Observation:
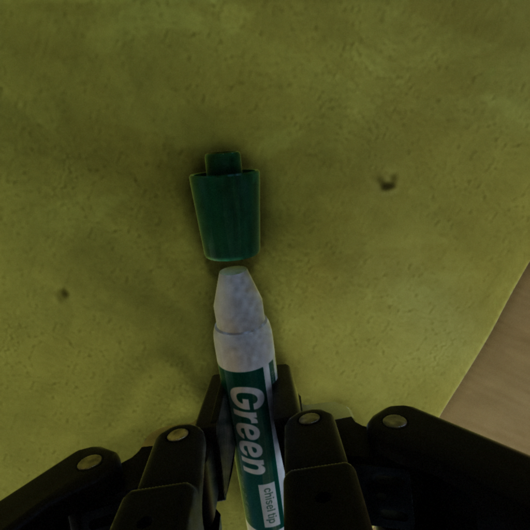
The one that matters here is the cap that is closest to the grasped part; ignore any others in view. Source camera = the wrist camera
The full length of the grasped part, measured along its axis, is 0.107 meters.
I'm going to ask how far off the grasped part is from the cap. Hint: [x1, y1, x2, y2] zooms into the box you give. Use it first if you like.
[100, 220, 340, 460]
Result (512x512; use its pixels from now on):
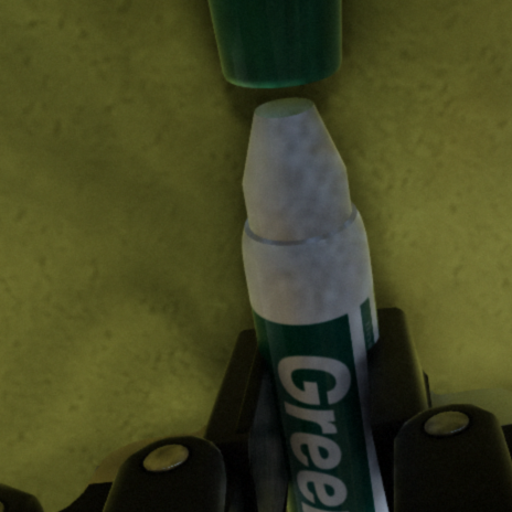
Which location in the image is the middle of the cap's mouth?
(282, 70)
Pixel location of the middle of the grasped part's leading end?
(283, 107)
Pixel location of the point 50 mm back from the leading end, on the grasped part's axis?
(331, 415)
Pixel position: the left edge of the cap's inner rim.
(228, 76)
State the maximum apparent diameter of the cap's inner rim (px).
109 px
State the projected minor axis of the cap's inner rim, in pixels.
29 px
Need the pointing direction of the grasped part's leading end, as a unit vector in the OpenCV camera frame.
[-0.12, -0.94, -0.31]
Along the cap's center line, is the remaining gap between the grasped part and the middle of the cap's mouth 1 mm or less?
no
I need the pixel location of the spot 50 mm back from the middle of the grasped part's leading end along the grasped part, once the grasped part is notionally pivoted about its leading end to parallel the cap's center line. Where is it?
(315, 417)
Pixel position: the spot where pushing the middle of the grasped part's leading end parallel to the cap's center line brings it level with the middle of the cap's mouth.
(280, 77)
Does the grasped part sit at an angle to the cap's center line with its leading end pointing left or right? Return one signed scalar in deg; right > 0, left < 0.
-2.6
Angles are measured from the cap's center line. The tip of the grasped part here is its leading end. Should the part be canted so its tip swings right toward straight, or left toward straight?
Right
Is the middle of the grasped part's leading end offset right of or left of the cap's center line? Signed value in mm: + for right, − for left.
-0.4
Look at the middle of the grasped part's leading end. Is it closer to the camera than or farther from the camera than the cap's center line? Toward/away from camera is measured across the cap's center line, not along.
closer
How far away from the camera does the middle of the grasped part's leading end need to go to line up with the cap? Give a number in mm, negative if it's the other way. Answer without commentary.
3.0
